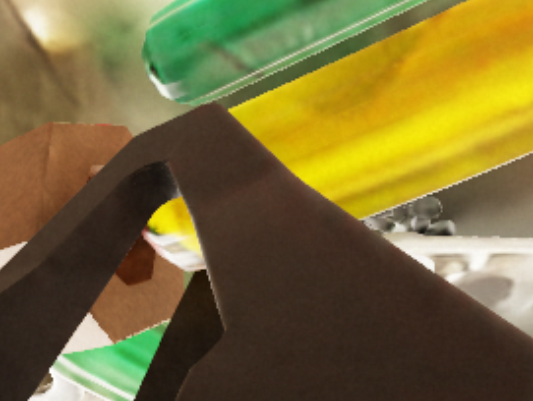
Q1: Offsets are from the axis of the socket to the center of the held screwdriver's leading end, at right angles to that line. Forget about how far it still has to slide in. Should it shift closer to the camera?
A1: No
